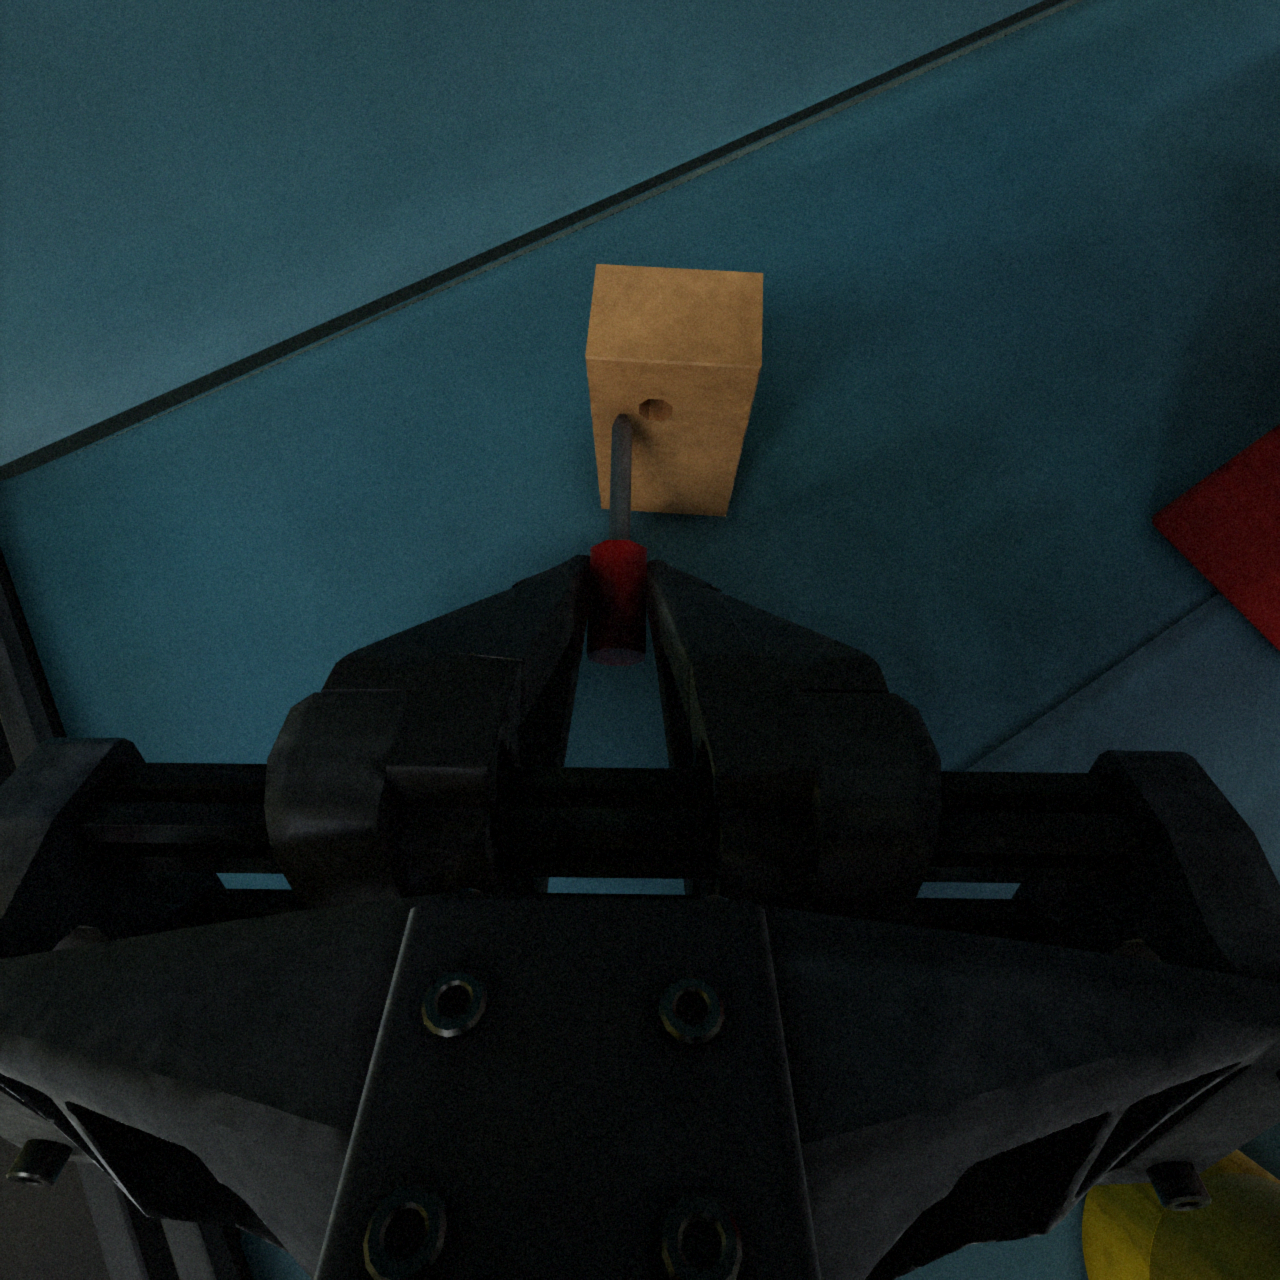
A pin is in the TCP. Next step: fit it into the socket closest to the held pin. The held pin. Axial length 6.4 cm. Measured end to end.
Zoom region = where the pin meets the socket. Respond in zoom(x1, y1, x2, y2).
zoom(550, 360, 690, 500)
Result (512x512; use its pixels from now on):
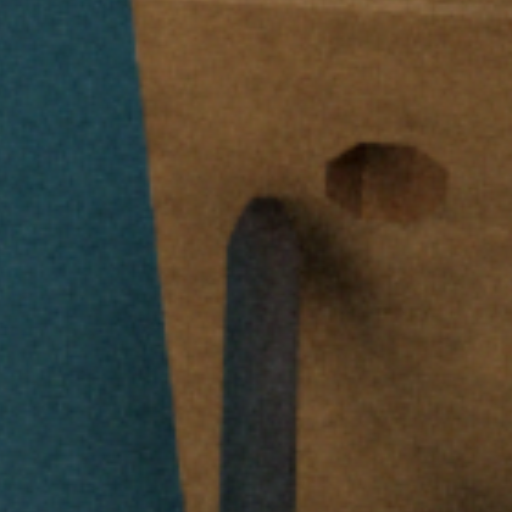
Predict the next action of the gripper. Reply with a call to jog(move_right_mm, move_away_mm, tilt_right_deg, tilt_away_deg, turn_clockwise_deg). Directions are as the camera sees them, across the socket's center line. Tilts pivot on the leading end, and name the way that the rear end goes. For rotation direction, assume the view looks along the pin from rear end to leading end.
jog(8.2, -2.2, -3, 0, 0)
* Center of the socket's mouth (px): (386,183)
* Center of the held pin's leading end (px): (265,204)
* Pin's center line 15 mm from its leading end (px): (260,392)
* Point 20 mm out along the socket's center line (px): (366,437)
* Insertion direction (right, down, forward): [0.07, -0.94, 0.33]
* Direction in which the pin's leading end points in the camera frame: [0.01, -0.94, 0.33]
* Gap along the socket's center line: 1.0 mm
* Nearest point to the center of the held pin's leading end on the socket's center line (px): (385,195)
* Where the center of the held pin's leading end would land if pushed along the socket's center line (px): (266,192)
